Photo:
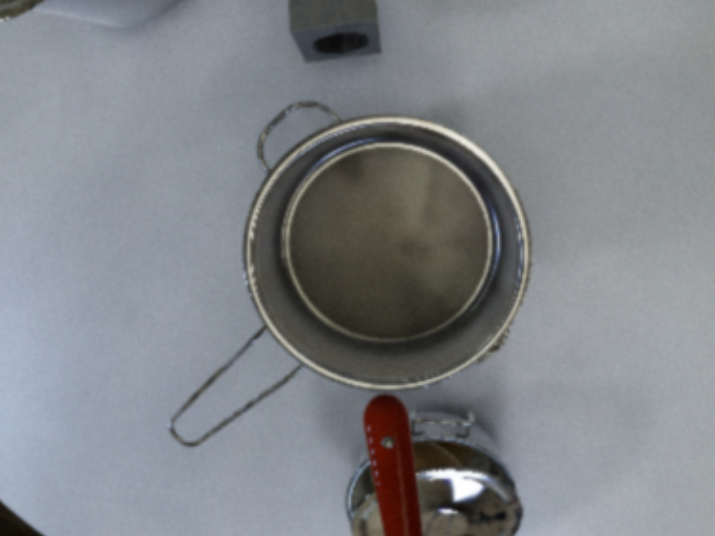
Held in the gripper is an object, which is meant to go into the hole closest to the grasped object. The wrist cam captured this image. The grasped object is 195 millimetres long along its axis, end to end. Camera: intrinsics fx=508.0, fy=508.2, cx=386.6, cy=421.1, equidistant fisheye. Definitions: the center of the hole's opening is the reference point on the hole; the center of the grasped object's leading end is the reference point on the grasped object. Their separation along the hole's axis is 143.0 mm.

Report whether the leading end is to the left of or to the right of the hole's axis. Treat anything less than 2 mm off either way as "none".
Right
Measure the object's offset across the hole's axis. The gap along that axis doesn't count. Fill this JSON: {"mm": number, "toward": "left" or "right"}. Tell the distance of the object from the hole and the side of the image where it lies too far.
{"mm": 4.4, "toward": "right"}
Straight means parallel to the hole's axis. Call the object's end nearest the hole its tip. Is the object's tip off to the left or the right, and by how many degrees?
The left, 4°
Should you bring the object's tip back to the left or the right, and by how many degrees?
The right, 4°
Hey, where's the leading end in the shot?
(382, 394)
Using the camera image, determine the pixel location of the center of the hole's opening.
(340, 43)
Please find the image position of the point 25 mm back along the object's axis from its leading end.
(391, 457)
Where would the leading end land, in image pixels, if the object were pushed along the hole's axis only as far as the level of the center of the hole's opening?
(351, 40)
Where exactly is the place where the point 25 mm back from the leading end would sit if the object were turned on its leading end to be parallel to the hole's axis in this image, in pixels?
(387, 456)
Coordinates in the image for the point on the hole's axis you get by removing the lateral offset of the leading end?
(370, 394)
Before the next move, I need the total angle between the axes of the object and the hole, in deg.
5
